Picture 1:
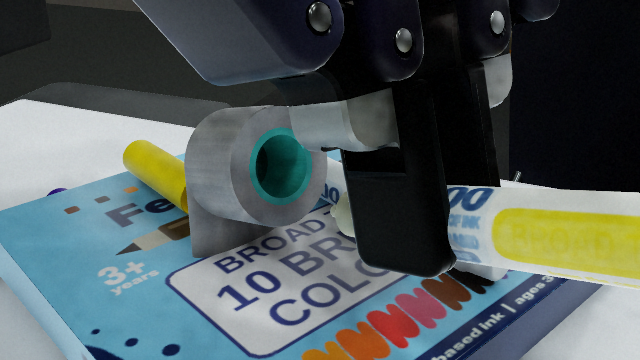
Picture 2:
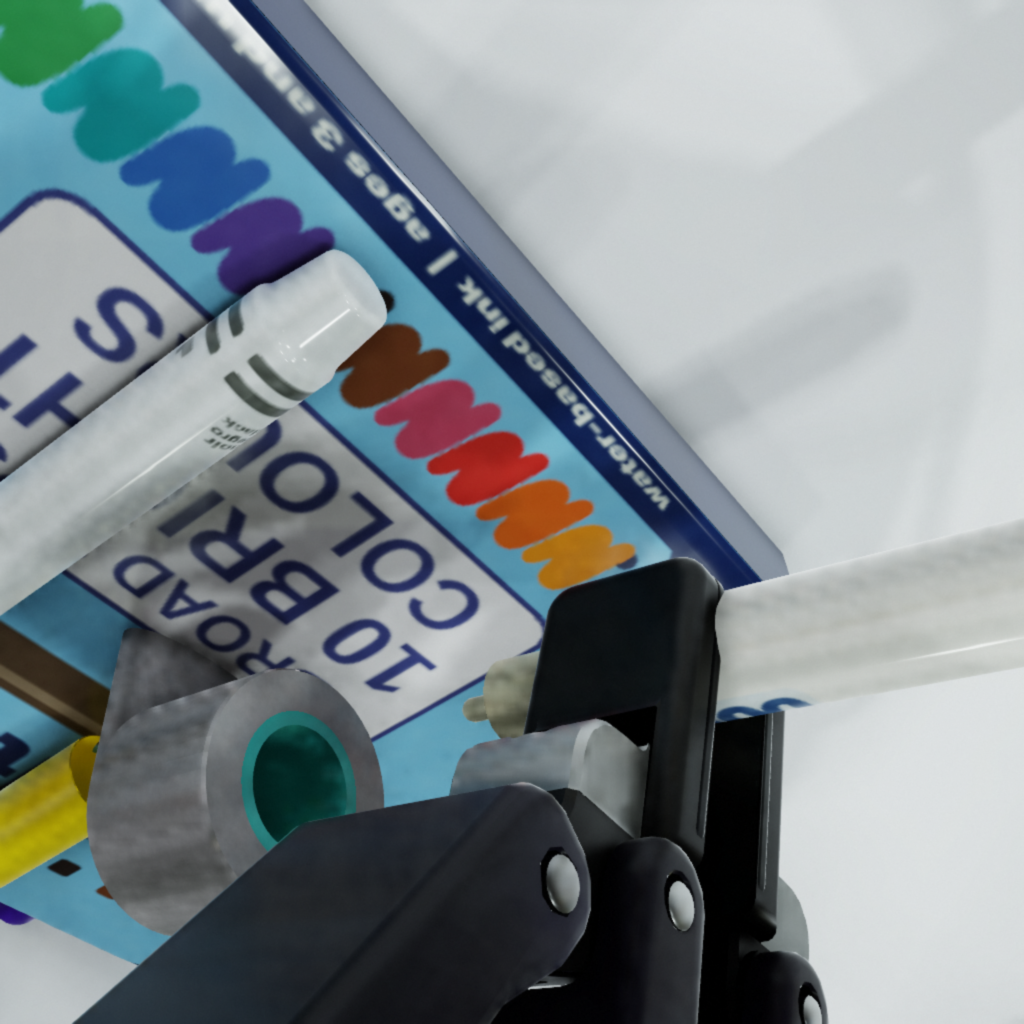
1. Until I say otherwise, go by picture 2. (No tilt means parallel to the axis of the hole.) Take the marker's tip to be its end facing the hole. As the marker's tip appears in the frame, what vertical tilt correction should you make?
Tip tilted down

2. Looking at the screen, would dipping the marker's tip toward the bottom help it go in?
Yes

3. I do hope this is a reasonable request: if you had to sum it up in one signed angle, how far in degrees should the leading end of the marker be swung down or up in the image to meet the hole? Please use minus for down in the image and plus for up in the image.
-2°

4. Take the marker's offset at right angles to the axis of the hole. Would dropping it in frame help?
Yes

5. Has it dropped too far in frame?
No

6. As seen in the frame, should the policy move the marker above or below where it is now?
Below

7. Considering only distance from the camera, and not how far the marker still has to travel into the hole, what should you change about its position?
Move it closer to the camera

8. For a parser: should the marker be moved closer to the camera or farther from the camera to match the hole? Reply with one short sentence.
It should be moved closer to the camera.

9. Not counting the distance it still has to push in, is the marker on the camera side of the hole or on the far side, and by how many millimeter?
On the far side, 9.3 mm.
